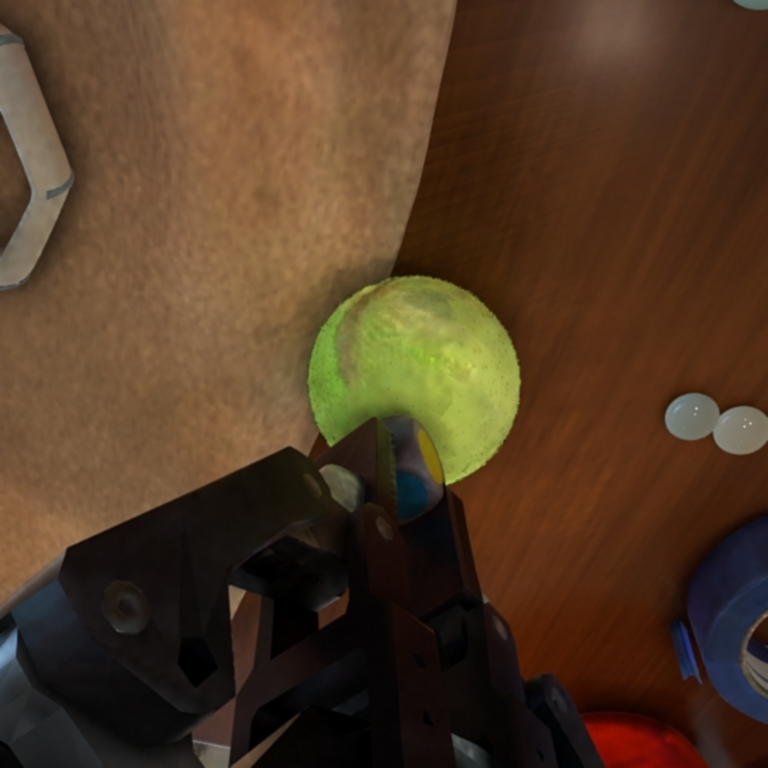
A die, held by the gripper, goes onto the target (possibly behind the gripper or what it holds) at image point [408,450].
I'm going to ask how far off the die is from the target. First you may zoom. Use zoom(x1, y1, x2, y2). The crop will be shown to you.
zoom(320, 380, 490, 550)
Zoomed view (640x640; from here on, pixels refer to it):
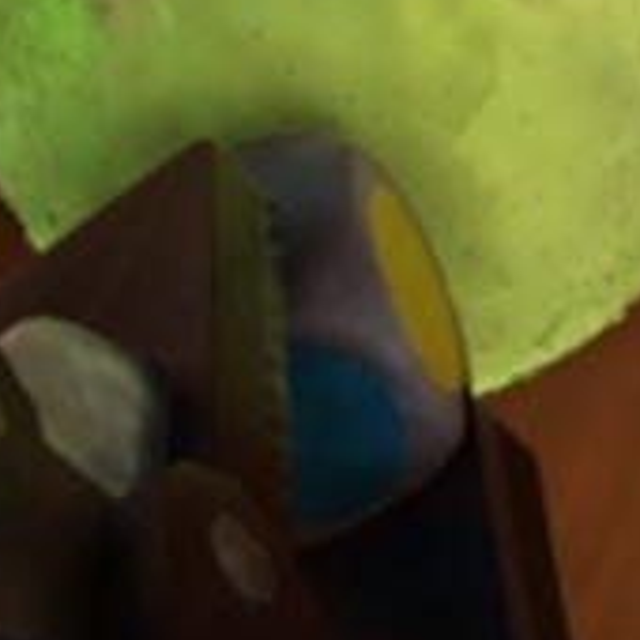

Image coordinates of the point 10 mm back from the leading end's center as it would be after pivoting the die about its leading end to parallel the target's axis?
(284, 339)

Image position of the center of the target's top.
(332, 263)

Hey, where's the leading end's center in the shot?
(291, 245)

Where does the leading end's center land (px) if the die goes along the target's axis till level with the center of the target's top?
(292, 236)

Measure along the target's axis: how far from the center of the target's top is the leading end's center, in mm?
1 mm

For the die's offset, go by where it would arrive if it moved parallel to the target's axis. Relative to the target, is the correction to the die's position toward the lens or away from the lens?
Away from the lens

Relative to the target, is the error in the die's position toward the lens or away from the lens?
Toward the lens

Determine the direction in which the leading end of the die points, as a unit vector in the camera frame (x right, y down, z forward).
[0.05, -0.54, 0.84]

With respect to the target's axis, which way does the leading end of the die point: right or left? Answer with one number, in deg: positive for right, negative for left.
-1

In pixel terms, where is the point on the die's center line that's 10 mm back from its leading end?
(286, 337)

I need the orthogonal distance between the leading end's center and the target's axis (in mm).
4
